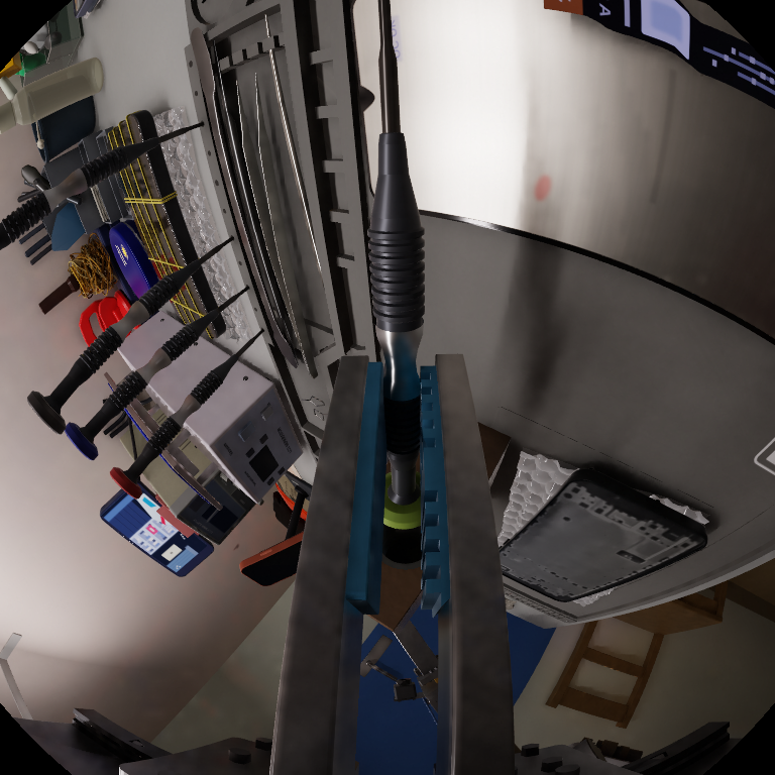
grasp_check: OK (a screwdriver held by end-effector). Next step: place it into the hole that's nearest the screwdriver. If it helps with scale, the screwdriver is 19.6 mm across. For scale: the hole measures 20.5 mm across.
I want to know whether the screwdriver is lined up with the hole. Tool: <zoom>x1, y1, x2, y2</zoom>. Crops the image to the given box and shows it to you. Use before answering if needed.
<zoom>230, 240, 610, 620</zoom>
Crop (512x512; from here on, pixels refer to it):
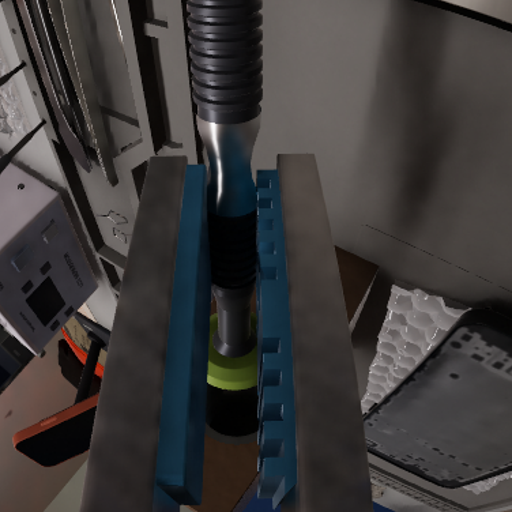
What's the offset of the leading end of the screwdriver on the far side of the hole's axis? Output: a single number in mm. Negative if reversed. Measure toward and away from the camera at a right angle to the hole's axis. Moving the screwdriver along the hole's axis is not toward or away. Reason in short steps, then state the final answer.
Leading end at [234, 354], hole at [236, 399]
Gap along the axis ≈ 23.0 mm
Pushed straight in, it lands at [236, 386]
Its miss has a component of 12.4 px further from the camera
Scale that way ≈ 3.51 px/mm
Offset = 12.4 / 3.51 = 3.5 mm
=> 3.5
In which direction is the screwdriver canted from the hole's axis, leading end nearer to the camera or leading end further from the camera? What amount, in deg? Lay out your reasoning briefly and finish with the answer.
Leading end at [234, 354]
50 mm back along its center line: [230, 162]
If it were straight, that would be at [225, 207]
The difference has a component of 49.4 px further from the camera
At about 5.1 px/mm, that's 49.4 / 5.1 = 9.7 mm
Its tail end leans asin(9.7 / 50) = 11° that way, so its leading end points nearer to the camera
=> Nearer, 11°
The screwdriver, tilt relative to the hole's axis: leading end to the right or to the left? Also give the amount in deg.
Left, 1°
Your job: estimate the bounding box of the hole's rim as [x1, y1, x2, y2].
[198, 364, 276, 436]
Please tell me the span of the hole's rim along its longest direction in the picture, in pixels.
78 px
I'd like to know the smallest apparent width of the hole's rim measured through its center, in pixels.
72 px
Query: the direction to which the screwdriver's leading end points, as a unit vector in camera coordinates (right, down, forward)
[0.05, 0.80, 0.60]
